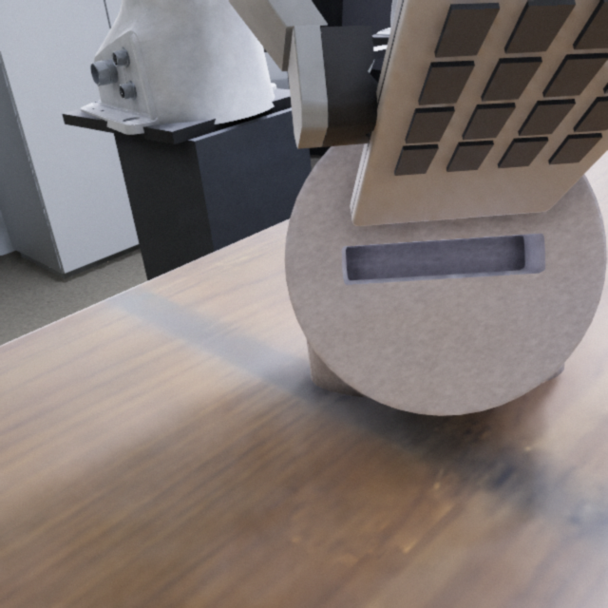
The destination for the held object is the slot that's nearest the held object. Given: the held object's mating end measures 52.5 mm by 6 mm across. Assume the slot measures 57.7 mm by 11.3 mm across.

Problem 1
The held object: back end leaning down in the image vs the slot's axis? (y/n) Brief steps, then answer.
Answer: Leading end at [450, 210]
50 mm back along its center line: [514, 101]
If it were straight, that would be at [478, 195]
The difference has a component of 96.8 px up in the image
At about 5.47 px/mm, that's 96.8 / 5.47 = 17.7 mm
Its back end leans asin(17.7 / 50) = 21° that way, so its leading end points down in the image
So: No
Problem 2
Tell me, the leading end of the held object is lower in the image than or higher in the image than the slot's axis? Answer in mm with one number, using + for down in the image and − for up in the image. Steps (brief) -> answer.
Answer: Leading end at [450, 210], slot at [442, 259]
Gap along the axis ≈ 22.0 mm
Pushed straight in, it lands at [442, 214]
Its miss has a component of 45.0 px up in the image
Scale that way ≈ 3.49 px/mm
Offset = 45.0 / 3.49 = 12.9 mm
So: -12.9
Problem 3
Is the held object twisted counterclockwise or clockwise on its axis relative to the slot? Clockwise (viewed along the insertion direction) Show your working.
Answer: Across its leading end, its midline runs from [353, 218] to [546, 202]
Matched to the slot, that would run from [352, 213] to [546, 207]
So it's rolled about 3° counterclockwise
So: Counterclockwise
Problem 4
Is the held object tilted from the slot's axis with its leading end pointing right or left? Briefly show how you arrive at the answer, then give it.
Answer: Leading end at [450, 210]
50 mm back along its center line: [514, 101]
If it were straight, that would be at [478, 195]
The difference has a component of 37.4 px right
At about 5.52 px/mm, that's 37.4 / 5.52 = 6.8 mm
Its back end leans asin(6.8 / 50) = 8° that way, so its leading end points left
So: Left
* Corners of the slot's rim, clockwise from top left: [340, 246], [544, 233], [546, 272], [343, 285]
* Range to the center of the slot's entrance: 20.5 cm
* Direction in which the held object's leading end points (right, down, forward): [-0.04, 0.28, 0.96]
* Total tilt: 22°
